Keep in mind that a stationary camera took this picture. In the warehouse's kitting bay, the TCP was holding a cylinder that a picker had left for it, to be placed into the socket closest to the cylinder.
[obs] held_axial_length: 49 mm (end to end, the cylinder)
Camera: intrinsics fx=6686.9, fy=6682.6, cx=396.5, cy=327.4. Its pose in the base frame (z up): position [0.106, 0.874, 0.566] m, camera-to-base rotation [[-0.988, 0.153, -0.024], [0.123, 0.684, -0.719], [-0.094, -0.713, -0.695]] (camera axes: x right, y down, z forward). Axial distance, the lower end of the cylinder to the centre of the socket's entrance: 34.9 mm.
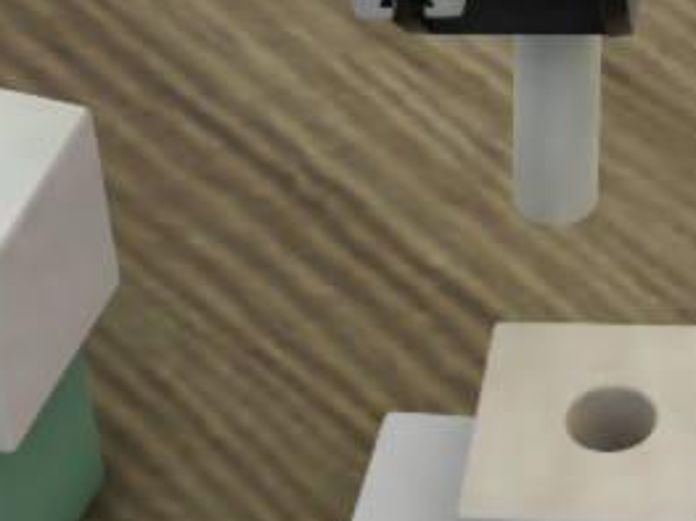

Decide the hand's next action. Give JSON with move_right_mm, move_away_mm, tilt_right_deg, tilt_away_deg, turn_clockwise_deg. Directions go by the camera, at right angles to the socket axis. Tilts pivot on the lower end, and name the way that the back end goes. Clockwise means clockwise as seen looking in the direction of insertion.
{"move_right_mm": 3.4, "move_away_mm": 2.1, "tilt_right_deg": -5, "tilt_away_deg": 1, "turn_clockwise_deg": 0}

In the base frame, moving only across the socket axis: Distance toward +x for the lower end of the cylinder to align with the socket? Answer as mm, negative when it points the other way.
-4

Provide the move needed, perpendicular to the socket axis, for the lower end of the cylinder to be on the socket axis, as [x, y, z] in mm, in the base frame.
[-3.6, -1.8, 0.0]

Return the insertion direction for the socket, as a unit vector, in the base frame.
[0.00, 0.00, -1.00]

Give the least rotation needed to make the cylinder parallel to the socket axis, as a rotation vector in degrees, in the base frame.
[2, 5, 0]
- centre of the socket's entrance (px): (610, 417)
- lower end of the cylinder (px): (555, 196)
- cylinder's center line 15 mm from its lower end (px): (556, 90)
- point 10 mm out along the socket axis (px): (604, 351)
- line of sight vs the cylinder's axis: 46°
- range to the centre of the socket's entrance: 71.4 cm
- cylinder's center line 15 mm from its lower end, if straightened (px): (543, 89)
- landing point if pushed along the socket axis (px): (580, 434)
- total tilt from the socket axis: 5°
